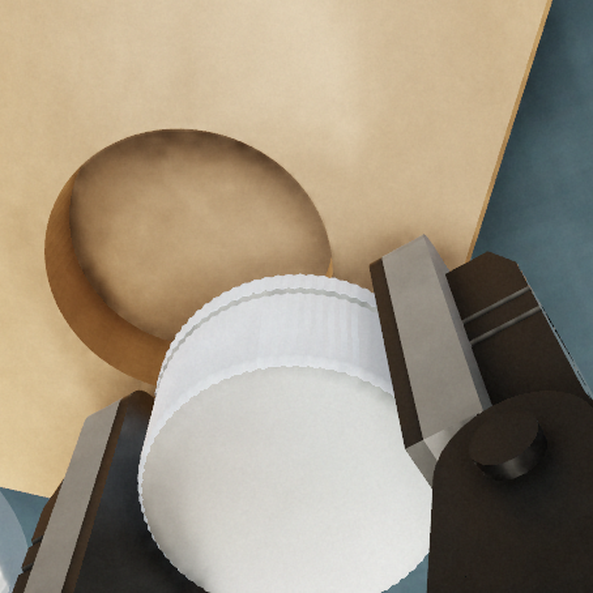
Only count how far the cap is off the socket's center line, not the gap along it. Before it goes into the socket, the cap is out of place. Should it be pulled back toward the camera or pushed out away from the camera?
Pulled back
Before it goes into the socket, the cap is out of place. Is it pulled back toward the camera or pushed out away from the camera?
Pushed out
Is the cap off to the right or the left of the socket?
It's off to the right.
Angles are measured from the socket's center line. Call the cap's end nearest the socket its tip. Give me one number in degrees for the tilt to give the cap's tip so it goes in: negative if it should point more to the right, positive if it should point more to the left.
-4°
